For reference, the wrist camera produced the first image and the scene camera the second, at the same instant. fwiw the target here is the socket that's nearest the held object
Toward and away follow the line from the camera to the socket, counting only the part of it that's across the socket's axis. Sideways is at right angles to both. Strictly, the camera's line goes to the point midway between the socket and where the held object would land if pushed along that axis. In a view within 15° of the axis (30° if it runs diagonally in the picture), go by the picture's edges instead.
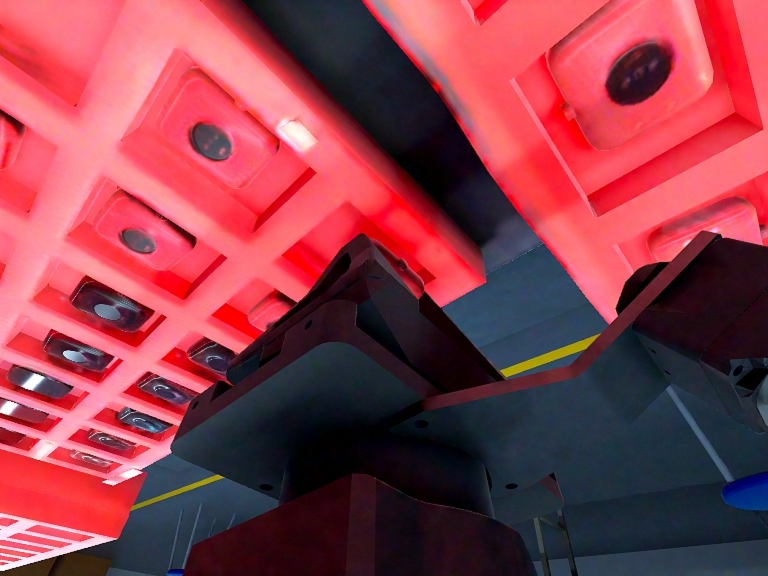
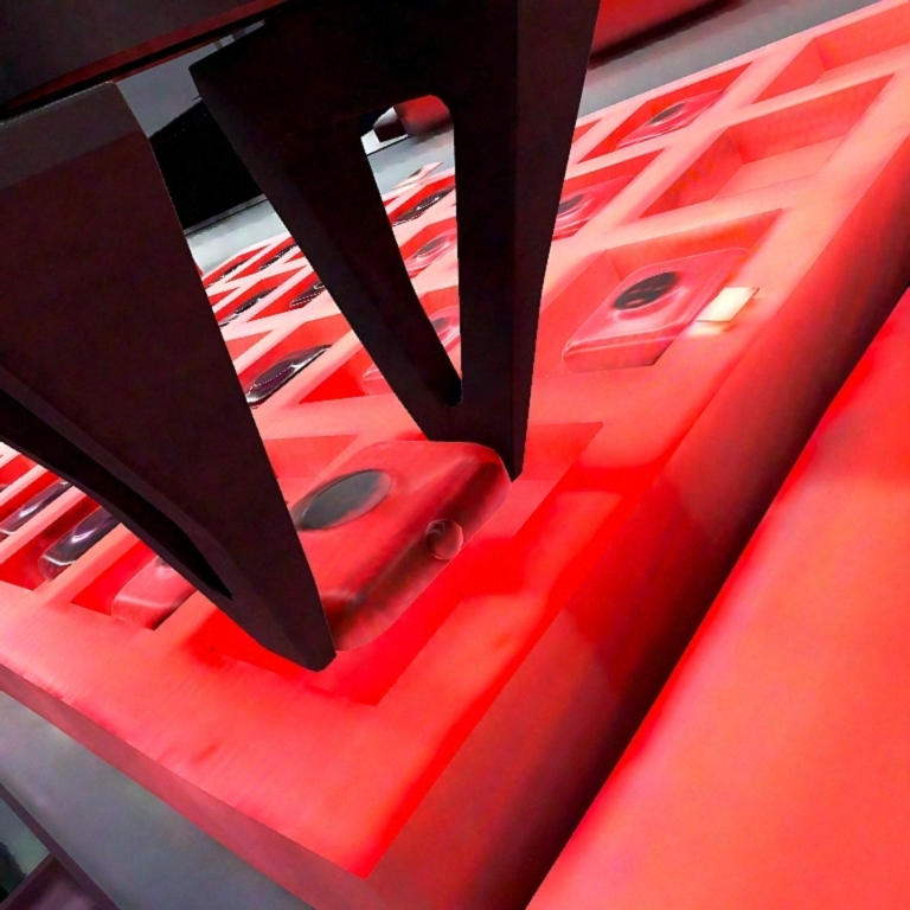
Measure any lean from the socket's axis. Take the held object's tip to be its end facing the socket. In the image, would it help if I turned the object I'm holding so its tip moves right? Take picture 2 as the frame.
Yes

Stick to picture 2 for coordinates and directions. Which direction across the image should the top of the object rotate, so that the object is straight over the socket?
Left

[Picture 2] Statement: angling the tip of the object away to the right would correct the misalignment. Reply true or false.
true

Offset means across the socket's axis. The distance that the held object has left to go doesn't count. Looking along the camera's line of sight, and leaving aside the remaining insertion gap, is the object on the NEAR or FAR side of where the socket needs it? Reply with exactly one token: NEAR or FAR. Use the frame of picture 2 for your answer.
NEAR

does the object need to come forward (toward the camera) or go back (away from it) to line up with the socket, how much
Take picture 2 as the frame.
back, 6.6 mm

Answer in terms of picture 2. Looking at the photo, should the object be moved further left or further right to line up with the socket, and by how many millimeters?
Further right, 5.2 mm

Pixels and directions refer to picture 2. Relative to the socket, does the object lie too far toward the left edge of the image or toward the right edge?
It lies too far toward the left edge.

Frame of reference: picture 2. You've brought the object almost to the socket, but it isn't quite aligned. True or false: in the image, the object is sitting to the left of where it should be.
True
